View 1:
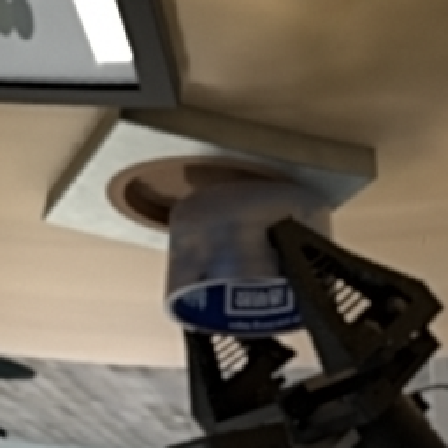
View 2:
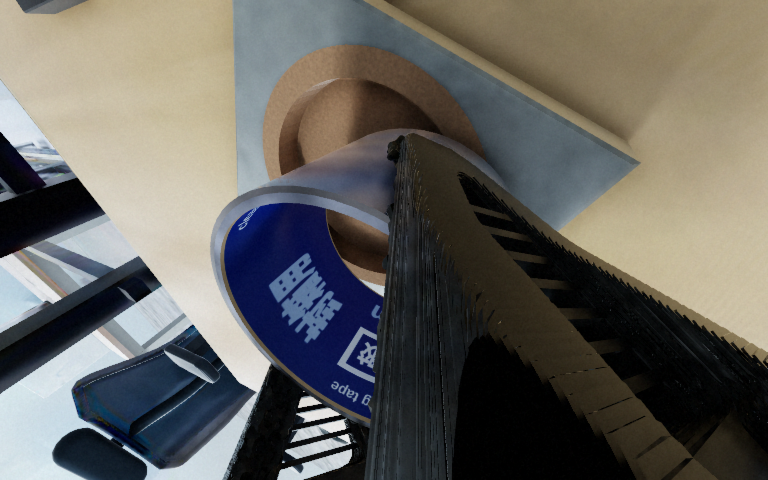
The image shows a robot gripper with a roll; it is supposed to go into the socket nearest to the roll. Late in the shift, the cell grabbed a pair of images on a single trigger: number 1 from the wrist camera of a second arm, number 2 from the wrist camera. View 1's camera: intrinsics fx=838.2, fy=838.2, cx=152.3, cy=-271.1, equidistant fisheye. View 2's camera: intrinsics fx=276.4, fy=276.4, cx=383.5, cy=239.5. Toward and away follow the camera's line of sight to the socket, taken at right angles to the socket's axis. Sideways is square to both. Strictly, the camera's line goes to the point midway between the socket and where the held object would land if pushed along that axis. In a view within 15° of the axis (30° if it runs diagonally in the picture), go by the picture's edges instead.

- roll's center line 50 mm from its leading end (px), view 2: (343, 331)
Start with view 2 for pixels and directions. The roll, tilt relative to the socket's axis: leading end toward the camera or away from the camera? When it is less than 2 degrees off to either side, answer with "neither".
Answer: away
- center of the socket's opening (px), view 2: (360, 195)
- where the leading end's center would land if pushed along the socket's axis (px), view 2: (411, 232)
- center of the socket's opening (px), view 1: (206, 201)
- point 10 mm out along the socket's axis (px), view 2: (348, 206)
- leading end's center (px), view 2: (407, 238)
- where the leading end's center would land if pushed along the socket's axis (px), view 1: (251, 212)
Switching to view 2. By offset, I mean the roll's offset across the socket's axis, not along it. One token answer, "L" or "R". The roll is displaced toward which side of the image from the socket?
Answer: R
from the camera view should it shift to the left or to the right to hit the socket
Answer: to the left
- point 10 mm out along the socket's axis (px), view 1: (205, 218)
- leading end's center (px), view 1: (250, 219)
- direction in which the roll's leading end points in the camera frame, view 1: [0.07, -0.47, 0.88]
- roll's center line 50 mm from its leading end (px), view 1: (250, 304)
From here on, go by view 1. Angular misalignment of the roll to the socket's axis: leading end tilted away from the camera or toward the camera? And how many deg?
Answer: away, 4 degrees
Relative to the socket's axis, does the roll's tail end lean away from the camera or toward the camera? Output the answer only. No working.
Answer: toward
